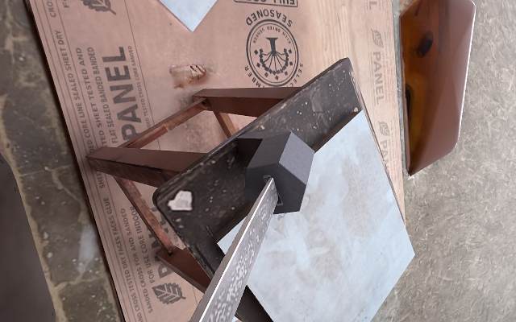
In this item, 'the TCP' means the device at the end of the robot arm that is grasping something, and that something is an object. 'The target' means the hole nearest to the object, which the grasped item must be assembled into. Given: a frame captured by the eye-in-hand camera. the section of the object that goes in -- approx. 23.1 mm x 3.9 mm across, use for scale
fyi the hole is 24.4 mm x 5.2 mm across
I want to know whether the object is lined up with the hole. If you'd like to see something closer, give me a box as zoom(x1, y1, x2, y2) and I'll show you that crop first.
zoom(200, 150, 330, 280)
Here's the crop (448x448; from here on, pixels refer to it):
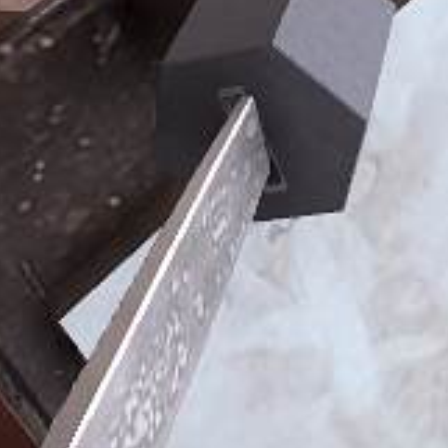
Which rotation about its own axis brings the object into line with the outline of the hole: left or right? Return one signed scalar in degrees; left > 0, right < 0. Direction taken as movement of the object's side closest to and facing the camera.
+11.0
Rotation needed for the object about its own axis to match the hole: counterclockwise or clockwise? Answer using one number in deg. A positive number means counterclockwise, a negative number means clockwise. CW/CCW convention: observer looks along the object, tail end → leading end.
+11.0
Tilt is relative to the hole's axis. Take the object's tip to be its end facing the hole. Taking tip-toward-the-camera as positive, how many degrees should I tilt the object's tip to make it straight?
-4.0 degrees
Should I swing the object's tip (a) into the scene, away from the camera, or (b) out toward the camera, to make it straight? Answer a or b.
a
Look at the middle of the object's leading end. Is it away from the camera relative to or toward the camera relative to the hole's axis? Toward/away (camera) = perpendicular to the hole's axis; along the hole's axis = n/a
toward
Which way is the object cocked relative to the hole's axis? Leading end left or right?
right
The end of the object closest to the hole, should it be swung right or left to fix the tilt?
It should be swung left.
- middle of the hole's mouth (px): (253, 141)
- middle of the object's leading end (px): (255, 134)
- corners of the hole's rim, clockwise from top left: (221, 97), (243, 92), (284, 183), (262, 186)
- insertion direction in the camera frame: [0.27, -0.52, 0.81]
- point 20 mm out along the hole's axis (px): (229, 202)
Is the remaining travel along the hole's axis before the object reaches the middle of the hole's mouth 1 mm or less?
no
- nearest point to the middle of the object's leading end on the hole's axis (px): (247, 155)
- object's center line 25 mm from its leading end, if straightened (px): (224, 214)
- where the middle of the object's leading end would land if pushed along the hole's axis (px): (261, 119)
